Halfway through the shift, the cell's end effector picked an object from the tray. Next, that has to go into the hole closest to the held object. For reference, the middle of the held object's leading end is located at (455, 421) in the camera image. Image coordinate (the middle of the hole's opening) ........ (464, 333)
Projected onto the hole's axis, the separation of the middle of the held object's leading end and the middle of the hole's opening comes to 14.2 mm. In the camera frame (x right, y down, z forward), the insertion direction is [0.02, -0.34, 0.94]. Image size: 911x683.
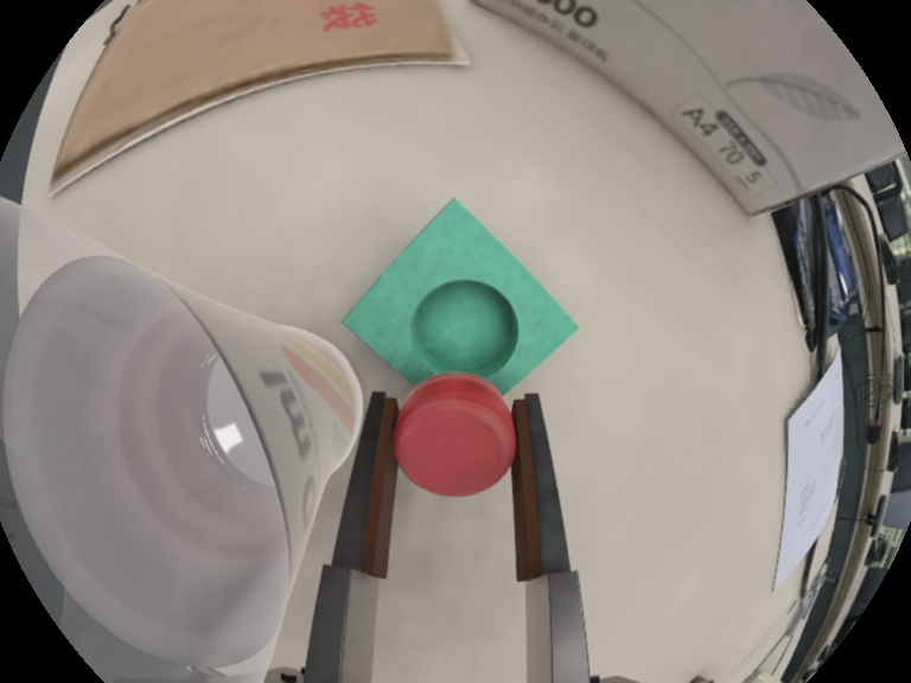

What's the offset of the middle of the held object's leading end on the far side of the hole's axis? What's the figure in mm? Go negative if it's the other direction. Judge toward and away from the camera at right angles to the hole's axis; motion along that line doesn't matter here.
22.5
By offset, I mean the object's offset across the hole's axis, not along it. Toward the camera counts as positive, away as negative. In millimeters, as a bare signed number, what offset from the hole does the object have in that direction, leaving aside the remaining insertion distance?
-22.5
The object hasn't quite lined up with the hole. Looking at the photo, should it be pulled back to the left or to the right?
It should be pulled back to the right.
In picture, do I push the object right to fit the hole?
Yes
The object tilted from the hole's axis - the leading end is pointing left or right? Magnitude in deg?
right, 0.2°
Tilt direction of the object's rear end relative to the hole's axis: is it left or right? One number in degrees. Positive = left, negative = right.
0.2
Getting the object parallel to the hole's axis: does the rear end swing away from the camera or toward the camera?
away
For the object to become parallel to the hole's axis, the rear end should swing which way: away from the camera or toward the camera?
away
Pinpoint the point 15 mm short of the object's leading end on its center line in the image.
(454, 449)
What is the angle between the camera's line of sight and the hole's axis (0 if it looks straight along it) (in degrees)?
18.5°
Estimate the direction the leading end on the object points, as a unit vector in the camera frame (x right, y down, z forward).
[0.02, -0.26, 0.97]
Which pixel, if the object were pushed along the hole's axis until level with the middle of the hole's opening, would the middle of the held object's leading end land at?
(456, 397)
